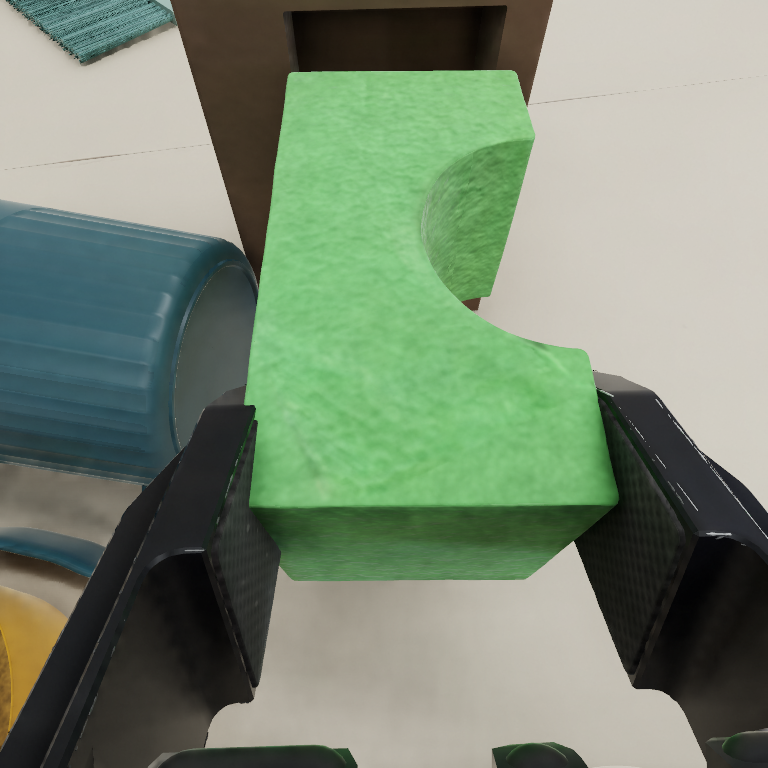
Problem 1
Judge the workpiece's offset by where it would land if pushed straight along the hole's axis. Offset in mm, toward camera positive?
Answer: -3 mm
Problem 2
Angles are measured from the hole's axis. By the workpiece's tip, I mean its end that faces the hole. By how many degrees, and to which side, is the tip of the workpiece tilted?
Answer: 3° to the right
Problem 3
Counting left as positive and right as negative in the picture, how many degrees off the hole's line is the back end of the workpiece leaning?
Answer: 3°
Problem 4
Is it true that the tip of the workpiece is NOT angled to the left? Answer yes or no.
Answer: yes
